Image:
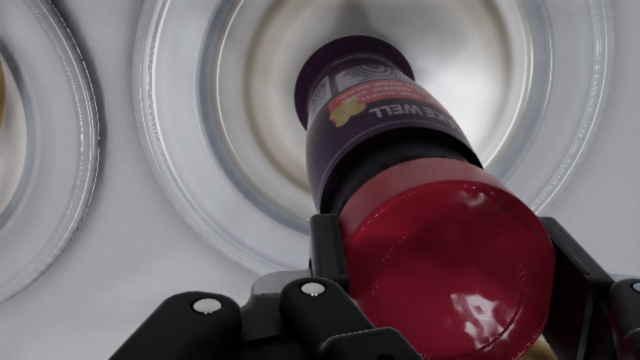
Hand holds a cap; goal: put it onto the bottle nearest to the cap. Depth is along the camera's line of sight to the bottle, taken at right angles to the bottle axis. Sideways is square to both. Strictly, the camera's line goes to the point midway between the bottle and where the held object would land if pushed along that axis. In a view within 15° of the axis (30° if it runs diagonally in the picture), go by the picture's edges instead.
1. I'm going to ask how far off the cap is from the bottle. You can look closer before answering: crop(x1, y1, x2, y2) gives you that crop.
crop(280, 50, 590, 360)
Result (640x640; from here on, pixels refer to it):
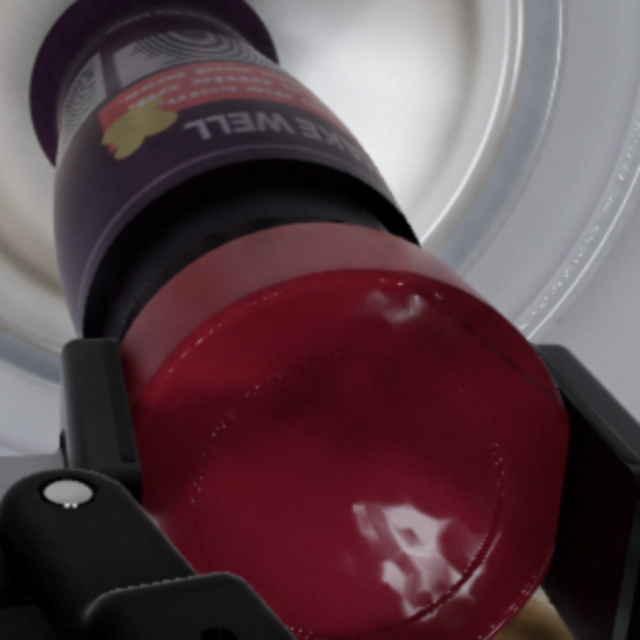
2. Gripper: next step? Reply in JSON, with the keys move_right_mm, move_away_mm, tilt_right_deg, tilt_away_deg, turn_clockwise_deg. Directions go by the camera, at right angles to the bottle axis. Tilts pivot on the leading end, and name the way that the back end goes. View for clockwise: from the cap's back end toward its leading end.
{"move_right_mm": -0.4, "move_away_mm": -0.1, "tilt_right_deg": -1, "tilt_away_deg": 10, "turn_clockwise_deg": 0}
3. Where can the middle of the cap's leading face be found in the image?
[307, 423]
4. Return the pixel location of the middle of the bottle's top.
[277, 365]
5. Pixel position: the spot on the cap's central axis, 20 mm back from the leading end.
[346, 496]
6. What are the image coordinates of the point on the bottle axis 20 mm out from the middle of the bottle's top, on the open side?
[317, 452]
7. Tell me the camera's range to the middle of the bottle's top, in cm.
18.4 cm
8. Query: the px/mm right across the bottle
7.9
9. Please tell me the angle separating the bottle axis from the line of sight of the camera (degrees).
33 degrees
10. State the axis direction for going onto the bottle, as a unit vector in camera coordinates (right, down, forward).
[-0.10, -0.44, 0.89]
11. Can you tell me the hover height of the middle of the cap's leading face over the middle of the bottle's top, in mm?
13.9 mm
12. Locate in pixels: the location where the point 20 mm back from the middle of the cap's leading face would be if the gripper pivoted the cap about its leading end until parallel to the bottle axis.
[354, 524]
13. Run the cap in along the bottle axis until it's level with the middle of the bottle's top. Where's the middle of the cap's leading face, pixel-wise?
[281, 365]
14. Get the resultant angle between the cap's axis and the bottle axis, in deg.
10 degrees
